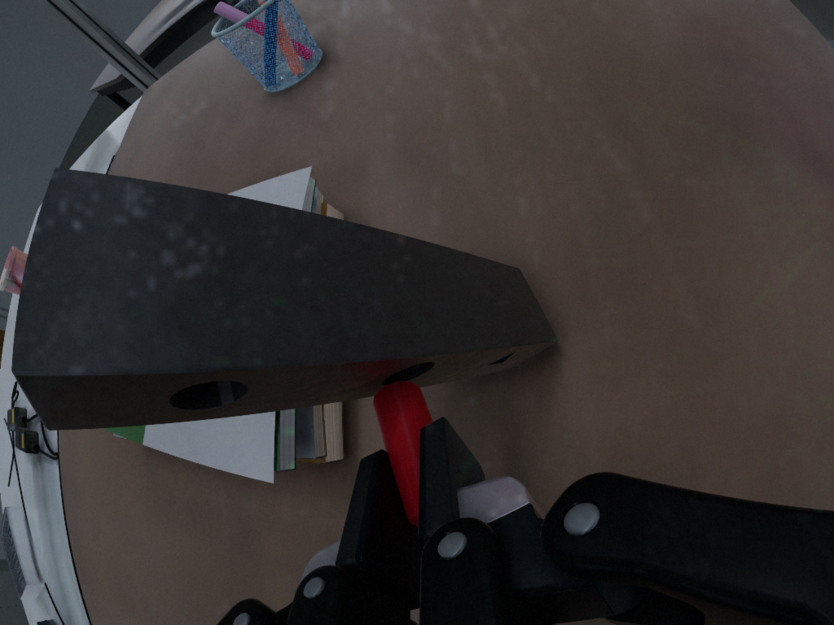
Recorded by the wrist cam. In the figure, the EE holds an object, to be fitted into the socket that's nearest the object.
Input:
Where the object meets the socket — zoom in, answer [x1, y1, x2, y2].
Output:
[260, 320, 440, 500]
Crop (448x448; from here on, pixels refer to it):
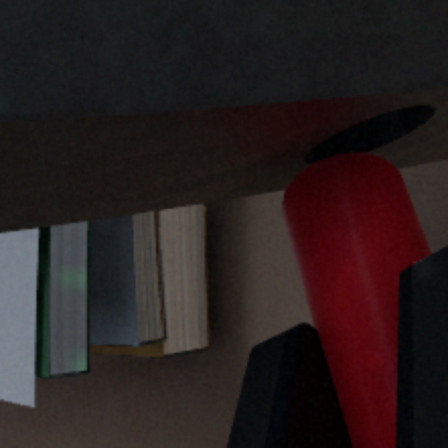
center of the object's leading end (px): x=338, y=186
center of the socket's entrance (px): x=370, y=136
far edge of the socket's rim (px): x=373, y=149
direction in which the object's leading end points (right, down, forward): [-0.29, -0.64, 0.71]
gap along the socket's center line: 4.4 mm
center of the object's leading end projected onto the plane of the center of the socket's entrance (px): x=325, y=153
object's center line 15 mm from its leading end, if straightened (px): x=384, y=301

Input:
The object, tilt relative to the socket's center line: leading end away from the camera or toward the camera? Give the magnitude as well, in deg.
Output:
24° away

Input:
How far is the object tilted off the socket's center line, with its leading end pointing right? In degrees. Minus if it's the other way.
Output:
2

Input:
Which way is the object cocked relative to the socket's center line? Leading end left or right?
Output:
right
